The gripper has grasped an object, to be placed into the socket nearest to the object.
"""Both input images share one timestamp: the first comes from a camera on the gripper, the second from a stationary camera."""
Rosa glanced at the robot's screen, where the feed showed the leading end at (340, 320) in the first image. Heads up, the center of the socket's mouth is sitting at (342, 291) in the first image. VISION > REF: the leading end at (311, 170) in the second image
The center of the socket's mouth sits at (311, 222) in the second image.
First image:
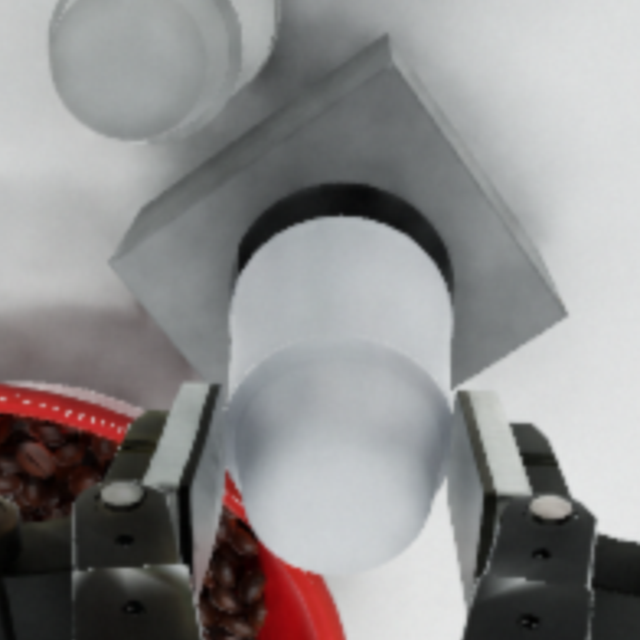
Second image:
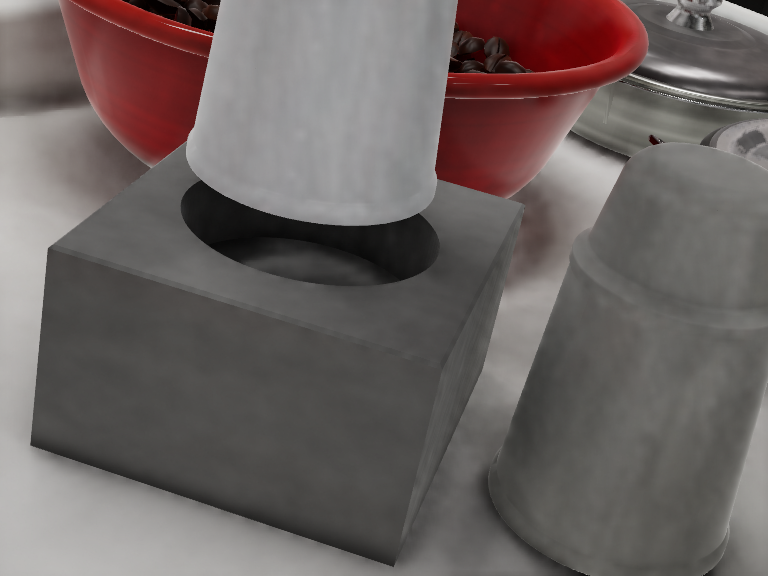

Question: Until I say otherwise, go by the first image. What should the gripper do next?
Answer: Shift the object 2.9 mm towards the camera. Then slide it straight in.
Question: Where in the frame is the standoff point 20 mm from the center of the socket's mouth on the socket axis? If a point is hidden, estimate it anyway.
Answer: (340, 329)
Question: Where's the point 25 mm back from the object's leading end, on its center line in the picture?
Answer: (340, 374)
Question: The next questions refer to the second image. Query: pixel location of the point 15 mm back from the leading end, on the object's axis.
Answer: (324, 93)
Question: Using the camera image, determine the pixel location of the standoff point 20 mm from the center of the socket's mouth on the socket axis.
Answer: (330, 122)
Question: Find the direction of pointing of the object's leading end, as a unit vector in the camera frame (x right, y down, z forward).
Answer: [-0.18, 0.87, 0.45]
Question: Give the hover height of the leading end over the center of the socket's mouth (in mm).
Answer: 9.2
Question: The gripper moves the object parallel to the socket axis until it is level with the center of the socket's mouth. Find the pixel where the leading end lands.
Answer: (303, 215)
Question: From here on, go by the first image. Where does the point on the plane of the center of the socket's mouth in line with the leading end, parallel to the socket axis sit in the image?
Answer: (341, 303)
